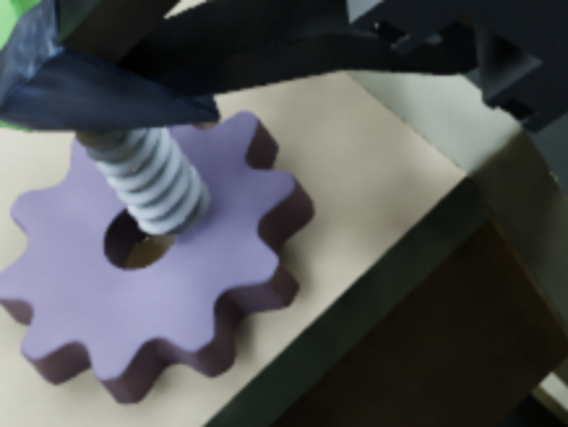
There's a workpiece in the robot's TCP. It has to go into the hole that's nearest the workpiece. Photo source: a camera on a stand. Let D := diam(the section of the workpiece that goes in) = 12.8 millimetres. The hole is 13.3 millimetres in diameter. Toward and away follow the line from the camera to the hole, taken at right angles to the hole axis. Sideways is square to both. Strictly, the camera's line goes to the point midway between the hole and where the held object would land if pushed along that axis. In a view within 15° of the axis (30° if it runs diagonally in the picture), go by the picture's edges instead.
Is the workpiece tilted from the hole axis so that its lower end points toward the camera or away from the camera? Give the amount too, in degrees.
2° toward
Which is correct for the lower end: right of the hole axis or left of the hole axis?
Right
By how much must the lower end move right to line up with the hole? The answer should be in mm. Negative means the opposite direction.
-7.6
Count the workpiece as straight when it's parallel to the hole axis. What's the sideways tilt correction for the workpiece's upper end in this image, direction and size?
Left, 2°
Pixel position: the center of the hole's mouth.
(140, 234)
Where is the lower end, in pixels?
(179, 208)
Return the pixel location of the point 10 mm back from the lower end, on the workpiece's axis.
(154, 173)
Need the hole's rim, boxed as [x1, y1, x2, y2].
[102, 199, 177, 269]
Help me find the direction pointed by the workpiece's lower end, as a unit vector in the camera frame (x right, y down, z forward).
[0.44, 0.58, 0.68]
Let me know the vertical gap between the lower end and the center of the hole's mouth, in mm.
0.8
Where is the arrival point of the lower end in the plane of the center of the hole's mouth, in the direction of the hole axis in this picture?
(181, 211)
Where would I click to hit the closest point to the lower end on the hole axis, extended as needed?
(138, 232)
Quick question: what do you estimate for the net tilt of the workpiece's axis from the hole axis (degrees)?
3
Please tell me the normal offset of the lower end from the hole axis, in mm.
7.8
